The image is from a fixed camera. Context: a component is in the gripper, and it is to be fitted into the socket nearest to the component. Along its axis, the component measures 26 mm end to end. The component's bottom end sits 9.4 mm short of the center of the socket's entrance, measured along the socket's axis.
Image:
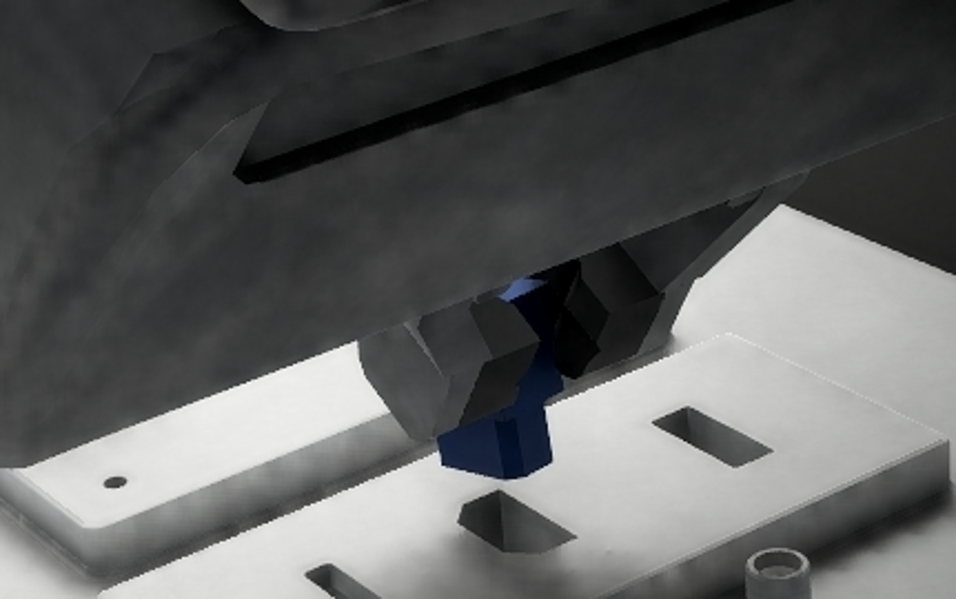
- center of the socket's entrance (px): [509, 524]
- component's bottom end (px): [492, 462]
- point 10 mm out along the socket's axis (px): [504, 463]
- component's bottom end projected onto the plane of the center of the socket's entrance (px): [497, 520]
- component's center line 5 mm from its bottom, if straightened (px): [489, 431]
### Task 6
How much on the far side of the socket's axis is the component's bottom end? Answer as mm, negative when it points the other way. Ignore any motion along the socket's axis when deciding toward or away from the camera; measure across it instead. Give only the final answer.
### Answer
1.4
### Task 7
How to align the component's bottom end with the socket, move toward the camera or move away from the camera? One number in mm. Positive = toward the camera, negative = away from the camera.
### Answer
1.4
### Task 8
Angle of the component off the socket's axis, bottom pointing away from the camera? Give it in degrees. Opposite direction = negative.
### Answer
-7
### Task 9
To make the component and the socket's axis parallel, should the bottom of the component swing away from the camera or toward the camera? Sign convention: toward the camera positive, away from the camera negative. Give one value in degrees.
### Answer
-7
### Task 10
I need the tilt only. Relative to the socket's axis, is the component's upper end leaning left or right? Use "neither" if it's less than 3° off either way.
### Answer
left
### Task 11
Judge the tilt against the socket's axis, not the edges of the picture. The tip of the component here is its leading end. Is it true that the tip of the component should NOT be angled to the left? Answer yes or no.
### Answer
no
